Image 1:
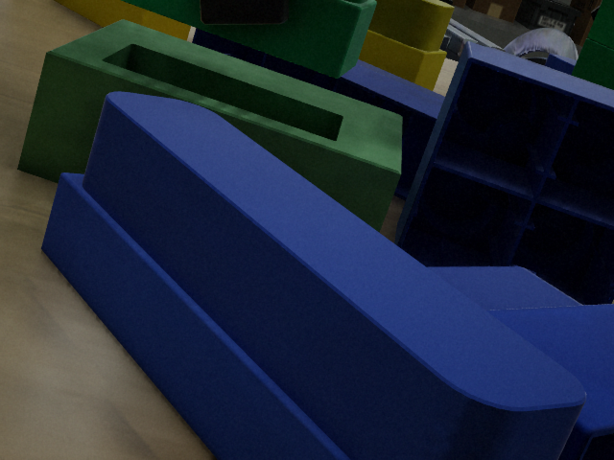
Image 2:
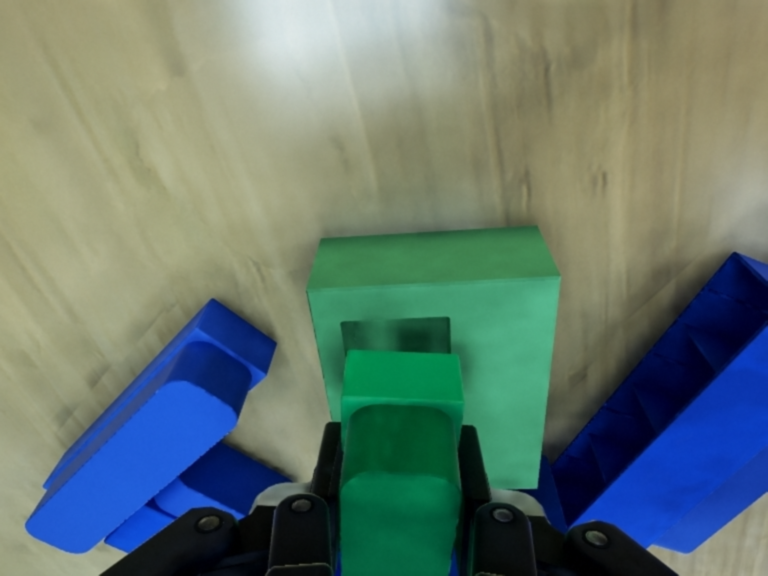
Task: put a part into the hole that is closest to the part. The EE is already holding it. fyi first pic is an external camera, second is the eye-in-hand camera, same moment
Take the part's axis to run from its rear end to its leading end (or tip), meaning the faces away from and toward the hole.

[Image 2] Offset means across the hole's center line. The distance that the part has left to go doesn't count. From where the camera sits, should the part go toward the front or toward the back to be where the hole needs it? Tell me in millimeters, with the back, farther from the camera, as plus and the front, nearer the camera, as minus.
+1.7 mm
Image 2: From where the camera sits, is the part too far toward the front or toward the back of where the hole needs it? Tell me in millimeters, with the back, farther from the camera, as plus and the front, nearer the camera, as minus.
-1.7 mm
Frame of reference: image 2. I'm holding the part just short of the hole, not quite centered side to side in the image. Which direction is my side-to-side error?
Leftward.
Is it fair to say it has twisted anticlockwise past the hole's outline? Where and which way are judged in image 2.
No
